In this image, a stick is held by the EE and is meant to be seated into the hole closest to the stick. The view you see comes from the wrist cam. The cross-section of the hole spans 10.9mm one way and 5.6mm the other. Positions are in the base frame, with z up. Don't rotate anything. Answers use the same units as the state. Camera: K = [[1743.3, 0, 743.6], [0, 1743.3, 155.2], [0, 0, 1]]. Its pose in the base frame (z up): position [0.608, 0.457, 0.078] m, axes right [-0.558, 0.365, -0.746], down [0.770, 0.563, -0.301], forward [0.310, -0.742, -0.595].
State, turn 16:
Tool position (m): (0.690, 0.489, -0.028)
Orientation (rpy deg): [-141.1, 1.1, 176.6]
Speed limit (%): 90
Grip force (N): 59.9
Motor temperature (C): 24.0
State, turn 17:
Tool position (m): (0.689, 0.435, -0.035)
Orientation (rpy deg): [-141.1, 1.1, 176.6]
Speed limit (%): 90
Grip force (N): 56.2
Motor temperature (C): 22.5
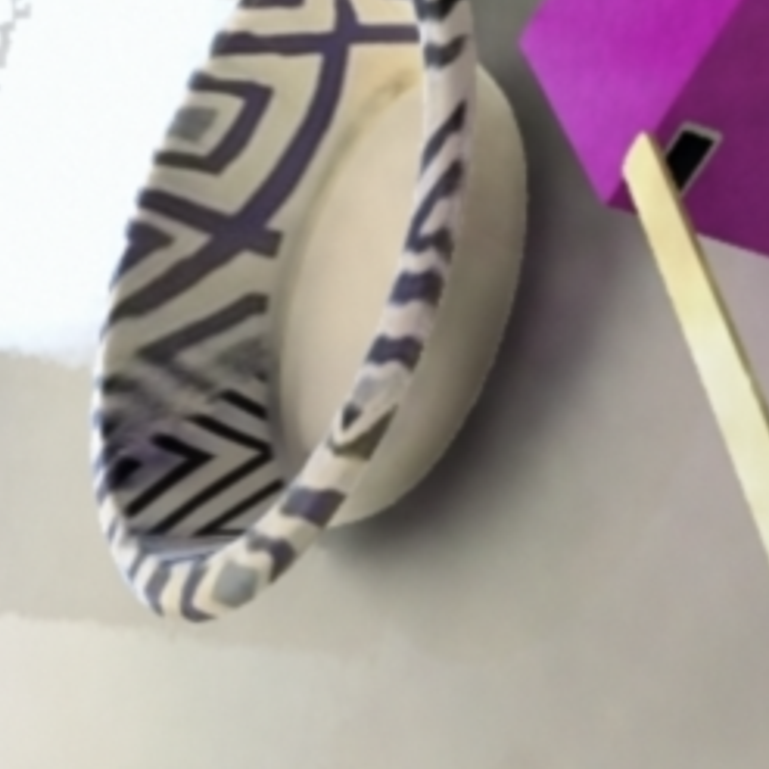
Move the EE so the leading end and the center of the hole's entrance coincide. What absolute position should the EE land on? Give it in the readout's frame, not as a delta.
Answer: (0.691, 0.432, -0.045)
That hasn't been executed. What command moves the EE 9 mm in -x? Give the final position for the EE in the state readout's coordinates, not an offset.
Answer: (0.680, 0.435, -0.035)
